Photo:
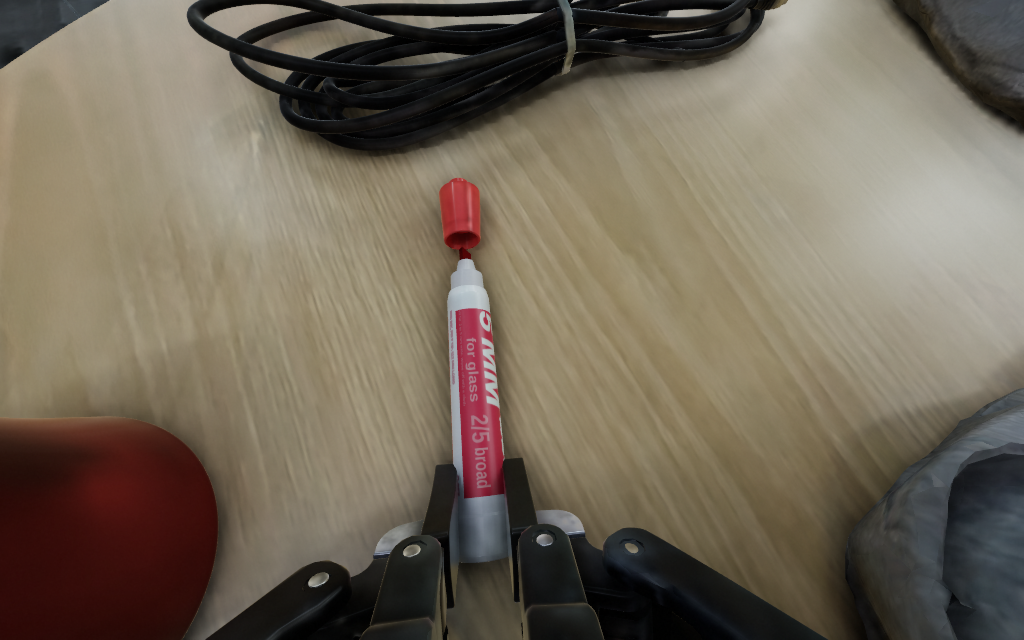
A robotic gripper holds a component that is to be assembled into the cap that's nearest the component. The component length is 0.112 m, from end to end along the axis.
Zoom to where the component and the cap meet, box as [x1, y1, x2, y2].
[410, 210, 520, 320]
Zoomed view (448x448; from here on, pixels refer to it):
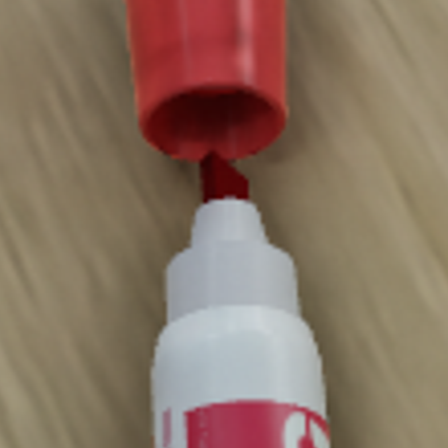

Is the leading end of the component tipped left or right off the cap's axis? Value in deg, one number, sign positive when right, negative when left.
0

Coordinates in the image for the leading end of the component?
(216, 158)

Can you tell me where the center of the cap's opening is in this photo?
(212, 125)

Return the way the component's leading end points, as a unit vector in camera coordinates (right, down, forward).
[-0.10, -0.92, 0.37]

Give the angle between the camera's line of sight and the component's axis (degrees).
58°

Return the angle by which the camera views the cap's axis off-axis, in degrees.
57°

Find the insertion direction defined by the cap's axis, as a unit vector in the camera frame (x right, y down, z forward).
[-0.10, -0.93, 0.36]

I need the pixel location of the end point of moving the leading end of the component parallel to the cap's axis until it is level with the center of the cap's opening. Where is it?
(215, 137)

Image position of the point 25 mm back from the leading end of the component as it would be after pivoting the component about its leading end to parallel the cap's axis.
(230, 381)
